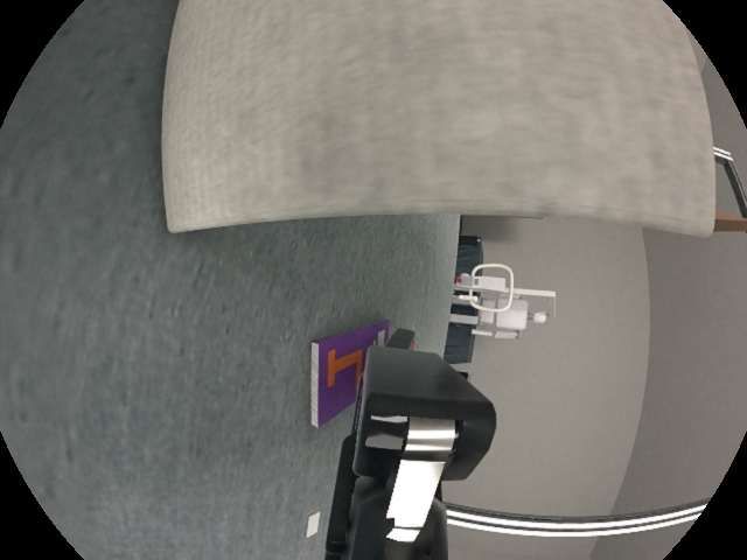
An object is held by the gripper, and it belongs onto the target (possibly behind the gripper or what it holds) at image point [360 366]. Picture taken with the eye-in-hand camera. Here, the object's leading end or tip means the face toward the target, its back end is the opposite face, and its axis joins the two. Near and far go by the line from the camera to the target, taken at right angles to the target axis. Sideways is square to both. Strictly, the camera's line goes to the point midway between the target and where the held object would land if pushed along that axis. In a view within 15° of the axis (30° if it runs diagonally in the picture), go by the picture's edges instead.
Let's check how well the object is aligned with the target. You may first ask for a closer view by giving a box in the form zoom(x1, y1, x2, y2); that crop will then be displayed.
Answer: zoom(210, 280, 450, 520)
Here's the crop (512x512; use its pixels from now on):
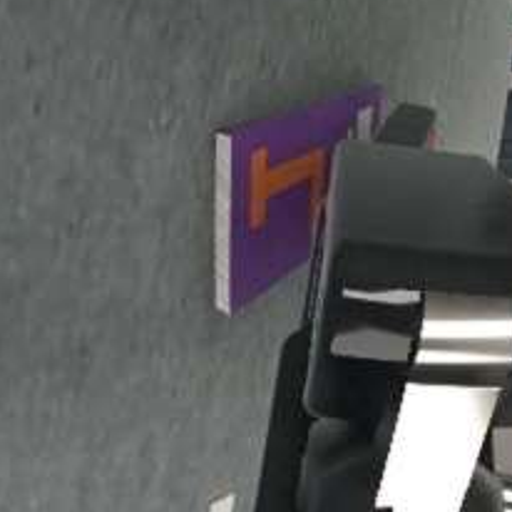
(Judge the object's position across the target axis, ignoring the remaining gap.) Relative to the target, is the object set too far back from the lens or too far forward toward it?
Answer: Too far forward toward the lens, 5.9 mm.
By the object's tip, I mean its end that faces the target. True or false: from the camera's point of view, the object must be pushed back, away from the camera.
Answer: True
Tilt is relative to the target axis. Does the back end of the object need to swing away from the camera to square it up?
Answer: No
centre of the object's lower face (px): [353, 214]
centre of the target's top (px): [320, 183]
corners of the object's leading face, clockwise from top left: [396, 103], [374, 219], [291, 366], [316, 204]
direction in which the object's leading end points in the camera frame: [-0.95, -0.18, 0.24]
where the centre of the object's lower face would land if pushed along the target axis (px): [308, 202]
